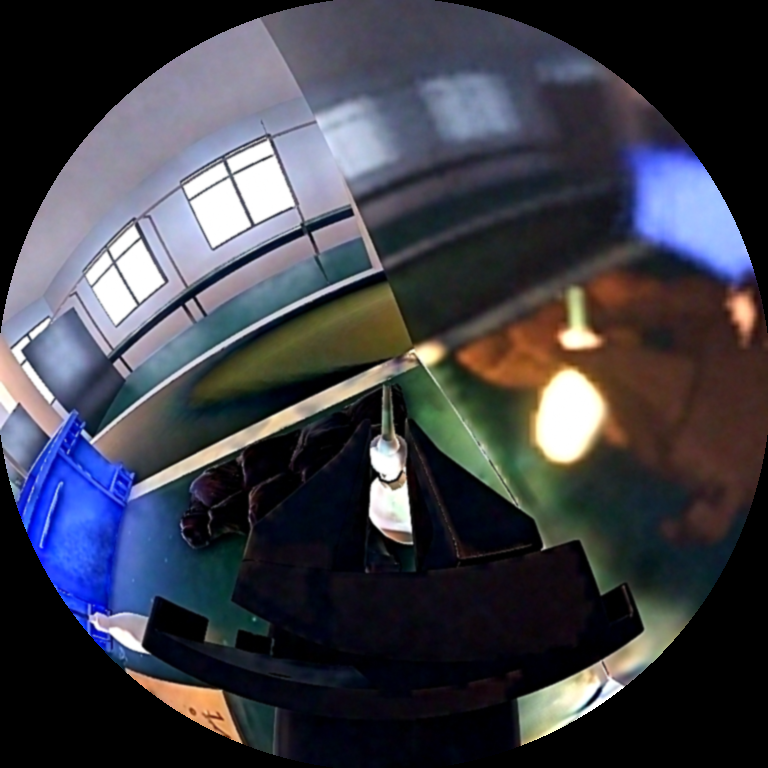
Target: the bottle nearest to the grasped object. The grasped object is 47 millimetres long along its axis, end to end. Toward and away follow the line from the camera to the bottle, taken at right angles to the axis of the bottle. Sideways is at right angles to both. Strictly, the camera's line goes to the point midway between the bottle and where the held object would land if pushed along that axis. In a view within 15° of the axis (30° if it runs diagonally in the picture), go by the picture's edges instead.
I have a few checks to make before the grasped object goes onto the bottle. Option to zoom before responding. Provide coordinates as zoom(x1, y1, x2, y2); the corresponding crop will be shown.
zoom(310, 410, 410, 510)
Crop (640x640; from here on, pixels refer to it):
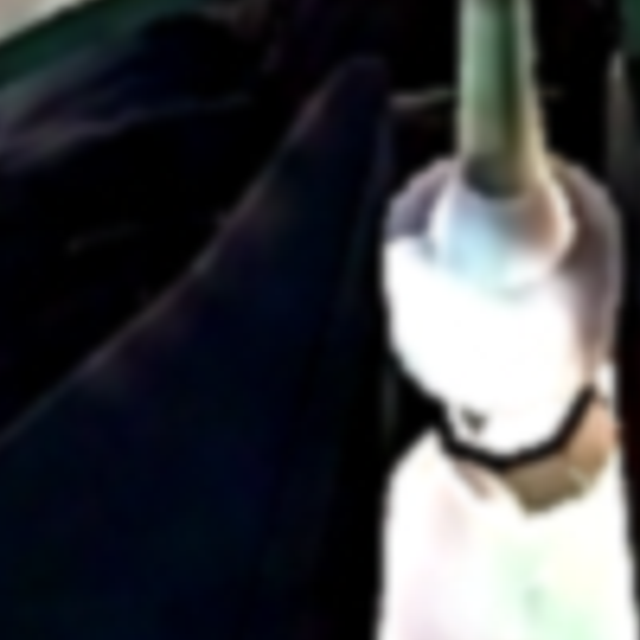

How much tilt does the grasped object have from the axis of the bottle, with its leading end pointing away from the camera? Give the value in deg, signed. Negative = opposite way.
6

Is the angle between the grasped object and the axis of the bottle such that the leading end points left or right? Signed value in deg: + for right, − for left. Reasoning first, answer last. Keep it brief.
Leading end at x=504, y=317
30 mm back along its center line: x=496, y=47
If it were straight, that would be at x=363, y=58
The difference has a component of 120.9 px right
At about 17.74 px/mm, that's 120.9 / 17.74 = 6.8 mm
Its rear end leans asin(6.8 / 30) = 13° that way, so its leading end points left
Answer: -13

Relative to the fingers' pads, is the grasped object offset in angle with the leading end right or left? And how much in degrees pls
Right, 1°

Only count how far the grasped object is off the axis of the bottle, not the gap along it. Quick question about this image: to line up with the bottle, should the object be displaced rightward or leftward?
It should be displaced leftward.

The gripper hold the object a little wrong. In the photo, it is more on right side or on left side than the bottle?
Right side

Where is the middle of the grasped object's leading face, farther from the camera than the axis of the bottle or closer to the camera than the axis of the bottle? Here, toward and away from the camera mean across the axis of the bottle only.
Farther

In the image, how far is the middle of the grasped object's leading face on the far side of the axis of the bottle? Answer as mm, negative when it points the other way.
4.3
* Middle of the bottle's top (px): x=510, y=393
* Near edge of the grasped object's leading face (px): x=555, y=410
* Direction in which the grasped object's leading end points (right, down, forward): [0.03, 0.72, 0.69]
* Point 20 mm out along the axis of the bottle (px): x=422, y=245
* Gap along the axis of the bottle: 2.3 mm
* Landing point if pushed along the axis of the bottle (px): x=513, y=332
